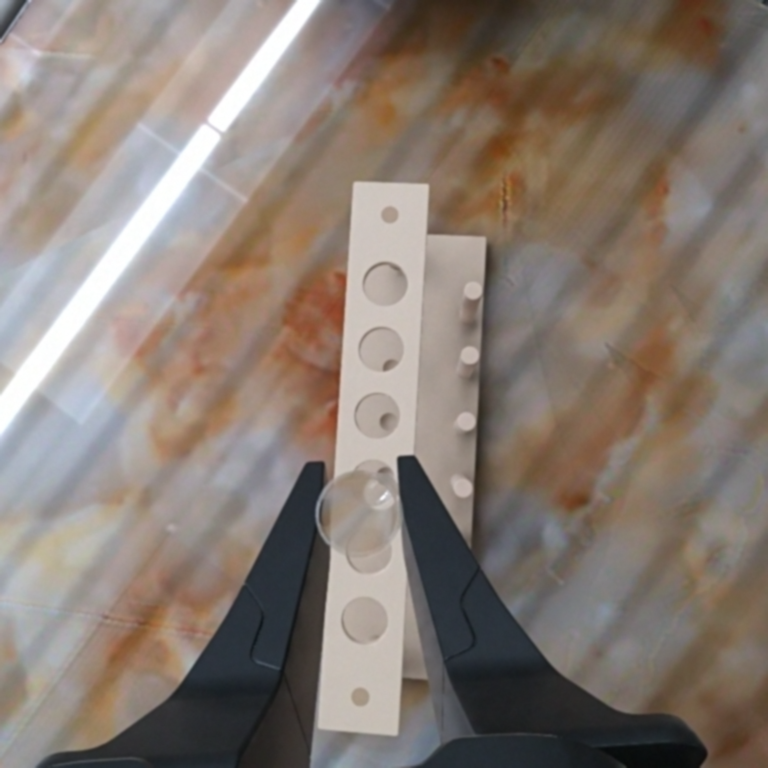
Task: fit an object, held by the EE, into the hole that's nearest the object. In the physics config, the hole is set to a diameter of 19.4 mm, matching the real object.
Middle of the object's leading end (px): x=380, y=492
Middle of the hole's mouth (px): x=373, y=483
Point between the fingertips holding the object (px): x=355, y=473
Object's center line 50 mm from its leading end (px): x=377, y=495
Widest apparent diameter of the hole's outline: 46 px
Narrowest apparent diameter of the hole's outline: 45 px
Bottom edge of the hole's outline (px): x=373, y=506
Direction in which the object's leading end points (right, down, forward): [0.02, 0.12, 0.99]
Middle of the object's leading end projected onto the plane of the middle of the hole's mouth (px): x=381, y=492
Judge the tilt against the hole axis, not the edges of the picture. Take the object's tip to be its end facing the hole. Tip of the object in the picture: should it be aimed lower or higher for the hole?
higher
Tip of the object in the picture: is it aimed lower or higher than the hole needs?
lower
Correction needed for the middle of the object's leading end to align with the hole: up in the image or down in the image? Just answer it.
Up
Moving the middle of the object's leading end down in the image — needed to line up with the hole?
No
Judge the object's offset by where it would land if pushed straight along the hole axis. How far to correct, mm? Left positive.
3.3 mm
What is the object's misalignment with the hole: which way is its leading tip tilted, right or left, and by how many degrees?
Left, 3 degrees
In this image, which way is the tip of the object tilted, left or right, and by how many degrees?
Left, 3 degrees
